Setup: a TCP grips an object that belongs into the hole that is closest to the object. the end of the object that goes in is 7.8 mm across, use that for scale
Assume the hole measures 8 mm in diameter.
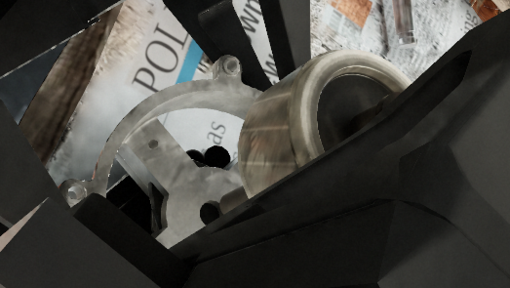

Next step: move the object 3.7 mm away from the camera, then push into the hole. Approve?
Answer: No. That move goes the wrong way. Swing the object's rear end 2 degrees down in the image and 7 degrees toward the camera, pivoting on its leading end. Shift the object 3.7 mm toward the camera. Then push it straight in.

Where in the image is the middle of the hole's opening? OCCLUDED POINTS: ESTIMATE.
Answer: [212, 213]

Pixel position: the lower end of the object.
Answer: [230, 205]

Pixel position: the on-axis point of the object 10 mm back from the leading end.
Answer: [247, 197]

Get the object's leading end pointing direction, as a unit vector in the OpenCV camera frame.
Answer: [-0.57, 0.34, 0.75]

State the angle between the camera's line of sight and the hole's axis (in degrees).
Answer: 24 degrees

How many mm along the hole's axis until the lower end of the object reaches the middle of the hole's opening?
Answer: 6.5 mm

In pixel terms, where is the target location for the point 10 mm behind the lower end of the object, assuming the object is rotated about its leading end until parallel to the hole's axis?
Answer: [244, 199]

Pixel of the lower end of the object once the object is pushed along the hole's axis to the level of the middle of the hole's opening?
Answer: [222, 209]

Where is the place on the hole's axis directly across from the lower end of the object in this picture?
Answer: [220, 210]
